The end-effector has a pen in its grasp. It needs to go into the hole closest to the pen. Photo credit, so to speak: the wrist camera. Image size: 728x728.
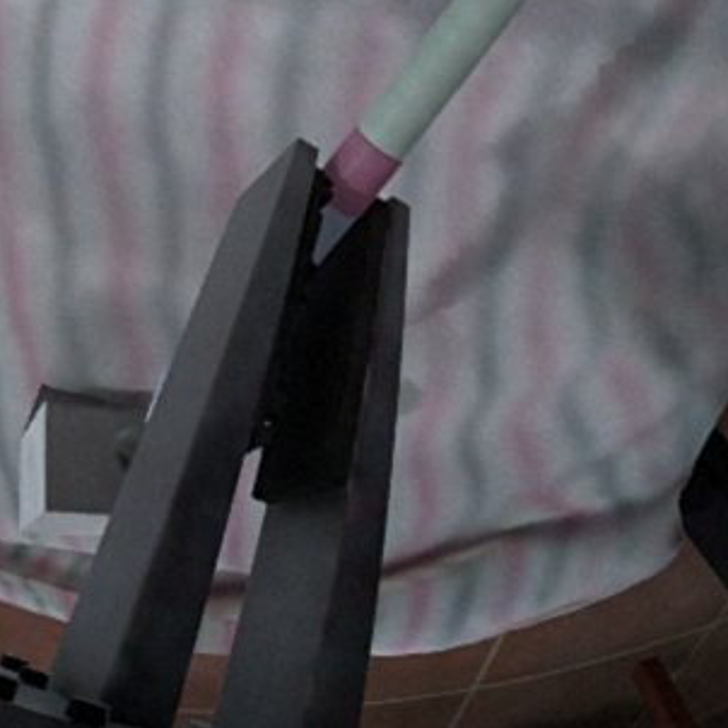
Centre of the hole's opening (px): [139, 451]
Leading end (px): [152, 423]
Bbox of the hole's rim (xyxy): [114, 426, 164, 476]
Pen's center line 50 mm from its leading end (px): [292, 252]
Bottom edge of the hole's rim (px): [137, 476]
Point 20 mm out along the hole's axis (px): [170, 427]
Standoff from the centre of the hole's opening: 13 mm
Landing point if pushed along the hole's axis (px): [133, 438]
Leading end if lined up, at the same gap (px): [159, 436]
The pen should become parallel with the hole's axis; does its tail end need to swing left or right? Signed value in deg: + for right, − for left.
-9
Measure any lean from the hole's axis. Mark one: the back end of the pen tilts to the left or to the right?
right
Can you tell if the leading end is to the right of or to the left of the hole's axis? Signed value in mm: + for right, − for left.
-2
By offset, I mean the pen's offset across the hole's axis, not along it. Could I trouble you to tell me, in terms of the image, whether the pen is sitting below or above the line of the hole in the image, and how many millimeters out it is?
Above, 3 mm
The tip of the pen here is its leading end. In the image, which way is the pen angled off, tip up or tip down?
Tip down
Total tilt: 22°
